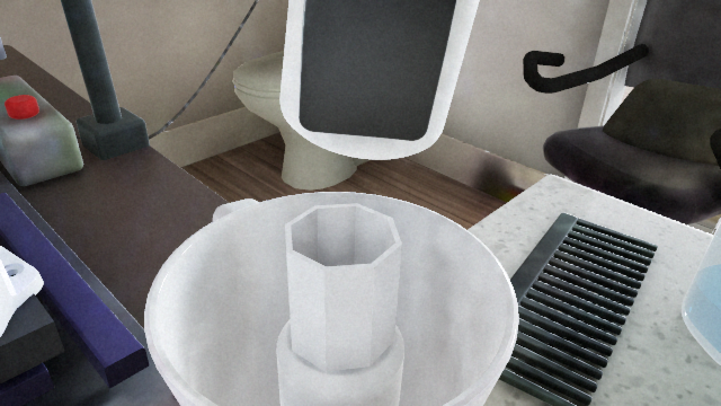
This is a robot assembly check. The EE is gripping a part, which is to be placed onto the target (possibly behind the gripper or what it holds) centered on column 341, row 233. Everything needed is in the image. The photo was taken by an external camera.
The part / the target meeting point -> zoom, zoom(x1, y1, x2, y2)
zoom(210, 0, 570, 360)
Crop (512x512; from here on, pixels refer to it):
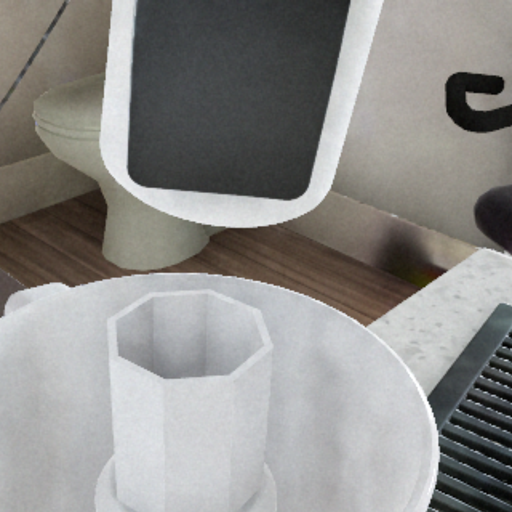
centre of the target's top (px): x=187, y=332
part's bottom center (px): x=215, y=165
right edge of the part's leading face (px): x=327, y=180
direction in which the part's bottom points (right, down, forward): [-0.15, 0.77, 0.62]
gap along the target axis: 30 mm
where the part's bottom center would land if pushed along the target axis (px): x=210, y=334
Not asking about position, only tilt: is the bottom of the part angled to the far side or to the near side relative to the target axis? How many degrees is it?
far side, 7 degrees
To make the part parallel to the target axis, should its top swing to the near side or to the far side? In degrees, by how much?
far side, 7 degrees
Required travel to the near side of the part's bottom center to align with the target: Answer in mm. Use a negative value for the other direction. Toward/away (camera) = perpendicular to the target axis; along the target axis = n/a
0
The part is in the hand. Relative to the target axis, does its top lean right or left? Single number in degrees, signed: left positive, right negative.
-7
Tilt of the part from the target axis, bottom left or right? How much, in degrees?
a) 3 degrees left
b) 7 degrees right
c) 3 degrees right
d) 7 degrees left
d
